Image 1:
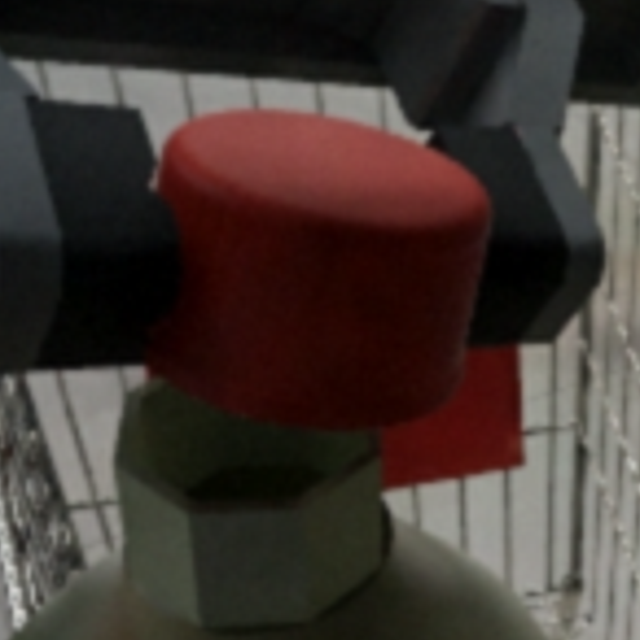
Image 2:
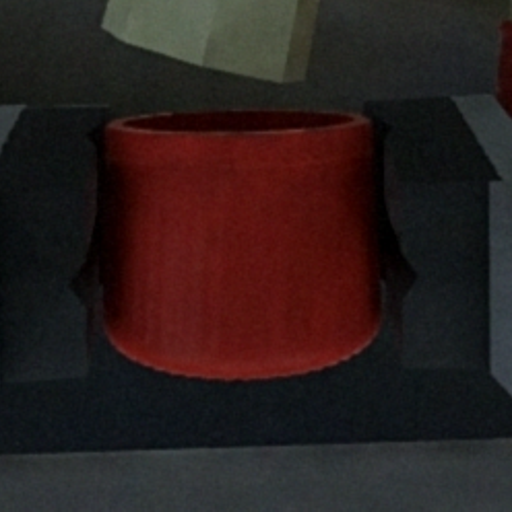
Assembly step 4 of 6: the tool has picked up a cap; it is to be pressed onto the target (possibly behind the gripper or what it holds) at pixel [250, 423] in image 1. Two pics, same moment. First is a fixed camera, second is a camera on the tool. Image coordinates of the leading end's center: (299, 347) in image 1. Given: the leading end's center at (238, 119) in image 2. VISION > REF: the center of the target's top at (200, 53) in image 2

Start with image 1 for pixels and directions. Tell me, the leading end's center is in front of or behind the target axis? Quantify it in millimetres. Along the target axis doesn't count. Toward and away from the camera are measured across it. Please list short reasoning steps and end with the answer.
Image 1: leading end at (299, 347), target at (250, 423)
Image 2: leading end at (238, 119), target at (200, 53)
Let g be the gap along the axis, d the offset away from image 1's camera, and s the offset to the right in image 1
s ≈ 4.9 mm
In image 1 it looks 6.8 mm out along the axis: 0.76 g + 0.65 d - 0.01 s = 6.8
In image 2 it looks 5.8 mm out along the axis: 1.0 g + 0.08 d - 0.03 s = 5.8
Solving: g = 5.6 mm, d = 4.0 mm
Answer: Behind, 4.0 mm
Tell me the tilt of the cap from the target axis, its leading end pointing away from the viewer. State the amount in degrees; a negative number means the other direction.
-10
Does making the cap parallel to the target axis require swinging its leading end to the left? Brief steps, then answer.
Leading end at (299, 347)
10 mm back along its center line: (318, 252)
If it were straight, that would be at (295, 260)
The difference has a component of 24.1 px to the right
At about 11.32 px/mm, that's 24.1 / 11.32 = 2.1 mm
Its back end leans asin(2.1 / 10) = 12° that way, so its leading end points to the left
Answer: No
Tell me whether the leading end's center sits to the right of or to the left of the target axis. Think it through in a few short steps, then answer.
Leading end at (299, 347), target at (250, 423)
Gap along the axis ≈ 5.6 mm
Pushed straight on, it lands at (302, 392)
Its miss has a component of 53.3 px to the right
Scale that way ≈ 10.89 px/mm
Offset = 53.3 / 10.89 = 4.9 mm
Answer: Right
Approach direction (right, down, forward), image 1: [-0.12, 0.79, 0.60]
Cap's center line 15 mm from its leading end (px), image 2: (241, 279)
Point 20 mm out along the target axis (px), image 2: (156, 242)
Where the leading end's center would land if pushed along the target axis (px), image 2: (249, 68)
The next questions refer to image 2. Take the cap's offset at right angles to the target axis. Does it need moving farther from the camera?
Yes.
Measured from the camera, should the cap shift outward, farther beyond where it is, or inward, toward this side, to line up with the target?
Outward
